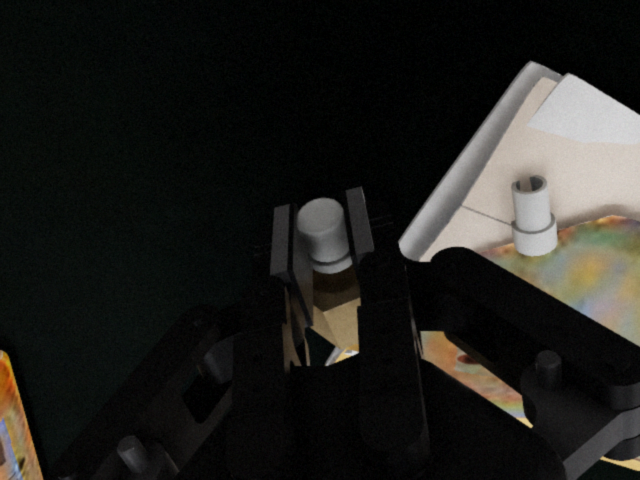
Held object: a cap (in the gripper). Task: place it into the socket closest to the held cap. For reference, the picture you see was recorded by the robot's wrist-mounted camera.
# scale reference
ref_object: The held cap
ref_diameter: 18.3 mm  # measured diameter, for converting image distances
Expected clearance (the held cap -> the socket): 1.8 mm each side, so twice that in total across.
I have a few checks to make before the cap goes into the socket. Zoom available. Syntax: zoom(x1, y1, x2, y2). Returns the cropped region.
zoom(260, 190, 400, 330)
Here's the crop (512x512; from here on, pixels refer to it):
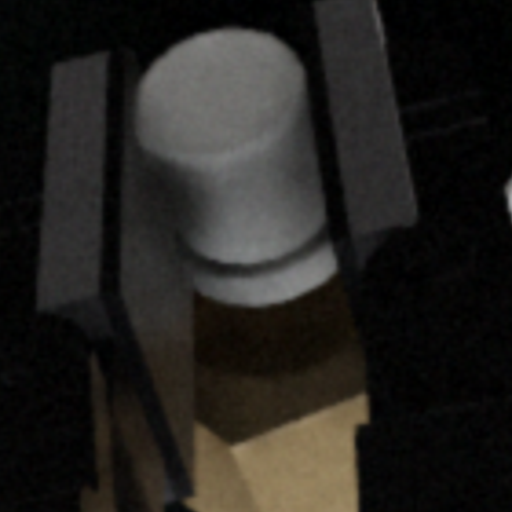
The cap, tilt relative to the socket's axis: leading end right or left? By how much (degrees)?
1 degree left
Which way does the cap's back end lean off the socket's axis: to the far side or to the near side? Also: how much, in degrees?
1 degree to the far side
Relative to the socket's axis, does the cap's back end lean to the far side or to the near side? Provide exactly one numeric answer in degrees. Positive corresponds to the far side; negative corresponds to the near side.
1
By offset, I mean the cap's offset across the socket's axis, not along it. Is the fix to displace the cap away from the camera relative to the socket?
No
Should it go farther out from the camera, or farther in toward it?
Farther in toward the camera, 3 mm.
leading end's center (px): (266, 224)
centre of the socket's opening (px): (274, 273)
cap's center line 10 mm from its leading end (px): (241, 156)
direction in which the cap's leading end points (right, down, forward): [0.24, 0.60, 0.77]
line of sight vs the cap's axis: 39 degrees
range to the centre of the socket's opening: 21.8 cm
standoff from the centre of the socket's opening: 3 mm
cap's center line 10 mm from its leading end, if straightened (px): (240, 158)
